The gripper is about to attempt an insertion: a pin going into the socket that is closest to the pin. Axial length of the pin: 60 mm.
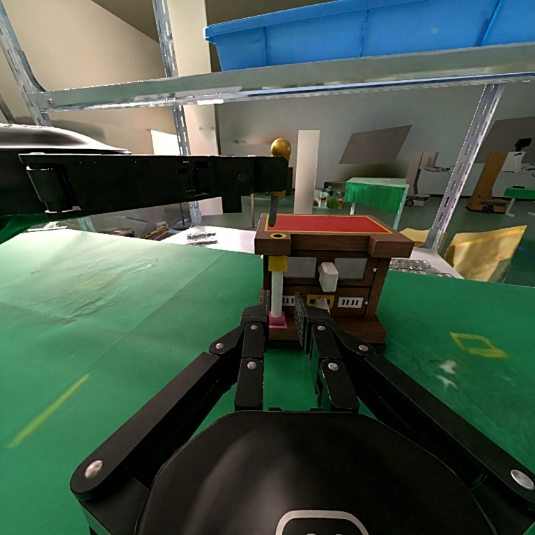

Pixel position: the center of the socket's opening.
[278, 235]
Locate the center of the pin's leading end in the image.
[271, 226]
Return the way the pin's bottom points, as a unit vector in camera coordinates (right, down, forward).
[-0.12, 0.89, 0.43]
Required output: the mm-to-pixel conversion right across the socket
1.2
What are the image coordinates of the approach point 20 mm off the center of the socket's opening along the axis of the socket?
[279, 211]
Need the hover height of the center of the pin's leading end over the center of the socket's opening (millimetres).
8.6 mm
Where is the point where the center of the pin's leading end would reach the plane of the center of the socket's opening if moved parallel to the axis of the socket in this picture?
[271, 237]
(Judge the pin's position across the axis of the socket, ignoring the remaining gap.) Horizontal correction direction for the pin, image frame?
right
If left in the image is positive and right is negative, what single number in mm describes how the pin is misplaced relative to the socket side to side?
+5.8 mm
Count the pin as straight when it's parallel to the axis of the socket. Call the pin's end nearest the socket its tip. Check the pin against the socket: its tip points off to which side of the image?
Left
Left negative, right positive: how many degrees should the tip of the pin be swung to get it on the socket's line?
6°
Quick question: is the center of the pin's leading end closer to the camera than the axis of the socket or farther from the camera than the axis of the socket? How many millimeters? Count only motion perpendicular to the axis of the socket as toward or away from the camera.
Unclear from this view: probably between 12.0 mm closer and 0.0 mm. I'd look again from closer, or from another side.
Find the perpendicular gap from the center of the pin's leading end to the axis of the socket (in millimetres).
6.9 mm
